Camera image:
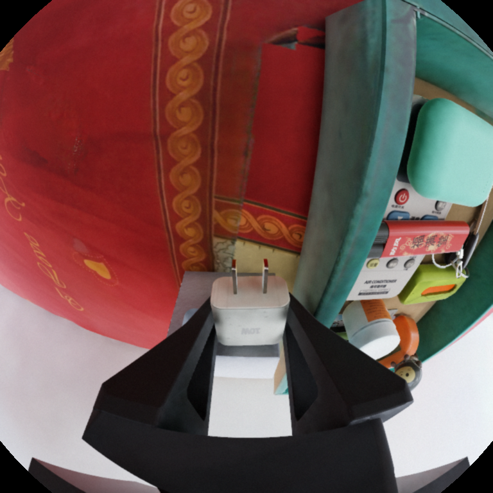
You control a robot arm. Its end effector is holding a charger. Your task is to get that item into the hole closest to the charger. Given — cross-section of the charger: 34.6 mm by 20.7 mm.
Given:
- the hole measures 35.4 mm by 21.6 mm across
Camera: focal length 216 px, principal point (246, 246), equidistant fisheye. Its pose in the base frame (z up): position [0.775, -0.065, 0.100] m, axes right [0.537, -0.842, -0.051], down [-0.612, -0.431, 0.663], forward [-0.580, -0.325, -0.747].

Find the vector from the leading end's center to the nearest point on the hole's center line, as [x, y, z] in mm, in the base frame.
[-12.6, 18.8, -4.8]

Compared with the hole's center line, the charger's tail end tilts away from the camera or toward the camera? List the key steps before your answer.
If it were straight, the charger would be seen about 26° from end-on
It's seen about 35° from end-on
Its tail end leans 35 - 26 = 9° away from the camera, so its leading end points toward the camera
So: Away

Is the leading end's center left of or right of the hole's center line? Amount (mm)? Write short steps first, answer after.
Leading end at (249, 330), hole at (211, 324)
Gap along the axis ≈ 5.4 mm
Pushed straight in, it lands at (250, 334)
Its miss has a component of 36.3 px right
Scale that way ≈ 1.75 px/mm
Offset = 36.3 / 1.75 = 20.7 mm
So: Right, 20.7 mm

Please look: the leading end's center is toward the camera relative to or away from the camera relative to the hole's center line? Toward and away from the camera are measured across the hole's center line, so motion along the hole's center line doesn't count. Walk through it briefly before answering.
Leading end at (249, 330), hole at (211, 324)
Gap along the axis ≈ 5.4 mm
Pushed straight in, it lands at (250, 334)
Its miss has a component of 15.9 px toward the camera
Scale that way ≈ 1.53 px/mm
Offset = 15.9 / 1.53 = 10.4 mm
So: Toward

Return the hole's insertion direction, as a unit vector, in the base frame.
[-0.83, -0.56, 0.00]

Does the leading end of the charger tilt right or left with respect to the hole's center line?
Left

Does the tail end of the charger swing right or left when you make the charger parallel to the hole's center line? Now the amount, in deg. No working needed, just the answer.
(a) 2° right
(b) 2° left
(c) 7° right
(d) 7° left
b

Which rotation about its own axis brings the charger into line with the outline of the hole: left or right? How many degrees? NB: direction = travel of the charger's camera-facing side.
Left, 3°

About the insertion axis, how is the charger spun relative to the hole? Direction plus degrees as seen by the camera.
CCW 3°

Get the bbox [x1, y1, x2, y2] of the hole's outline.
[181, 308, 242, 342]

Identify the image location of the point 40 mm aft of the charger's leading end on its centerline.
(249, 274)

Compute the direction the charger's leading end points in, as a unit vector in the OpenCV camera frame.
[0.01, 0.84, 0.54]

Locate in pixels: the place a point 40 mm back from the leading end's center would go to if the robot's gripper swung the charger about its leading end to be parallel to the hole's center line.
(249, 285)

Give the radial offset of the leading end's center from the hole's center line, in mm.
23.2 mm
